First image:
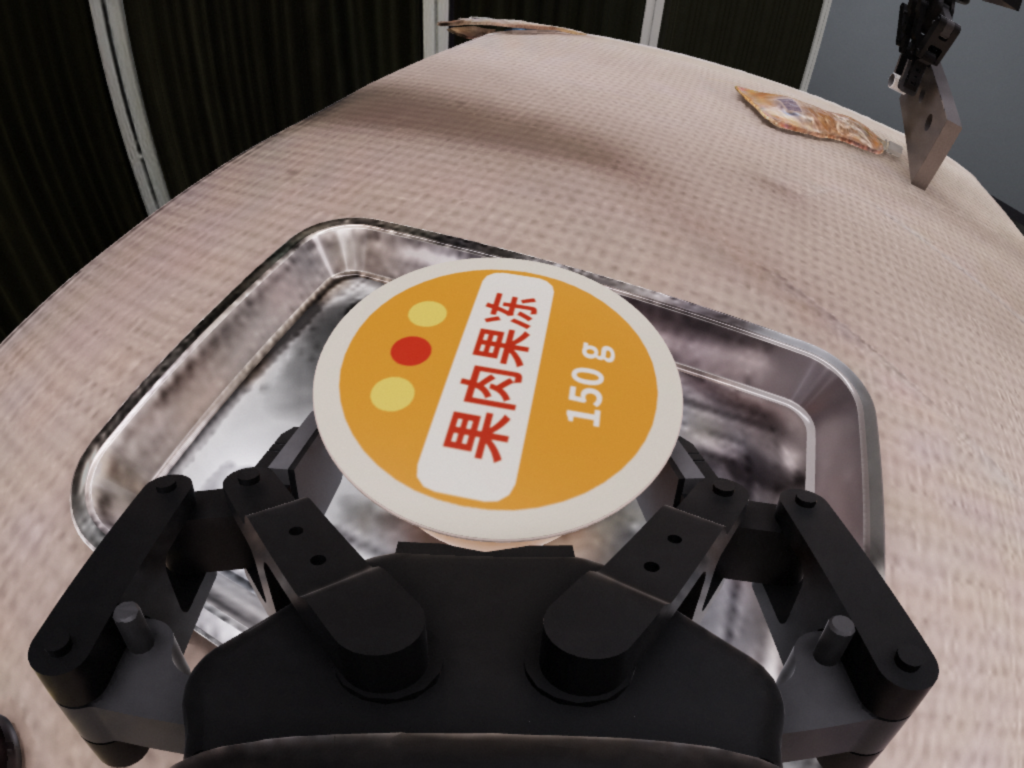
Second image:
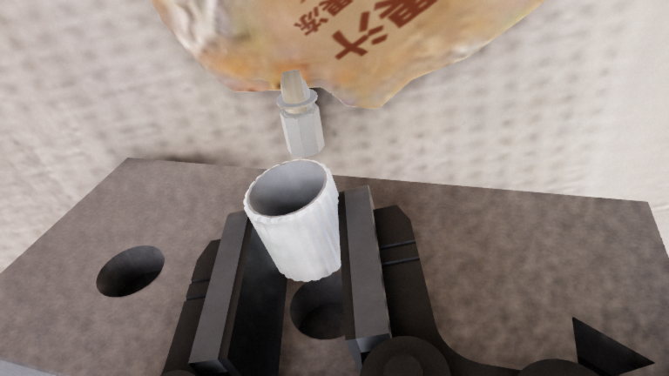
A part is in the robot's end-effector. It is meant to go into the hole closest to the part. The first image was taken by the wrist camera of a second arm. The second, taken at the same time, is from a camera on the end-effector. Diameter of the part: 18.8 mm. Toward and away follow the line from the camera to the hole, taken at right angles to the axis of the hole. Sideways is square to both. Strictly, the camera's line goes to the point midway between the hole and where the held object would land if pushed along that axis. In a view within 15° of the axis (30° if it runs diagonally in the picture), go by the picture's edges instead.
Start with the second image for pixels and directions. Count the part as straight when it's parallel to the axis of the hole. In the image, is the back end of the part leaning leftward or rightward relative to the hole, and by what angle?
Leftward, 9°
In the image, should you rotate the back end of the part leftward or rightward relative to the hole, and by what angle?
Rightward, 9°
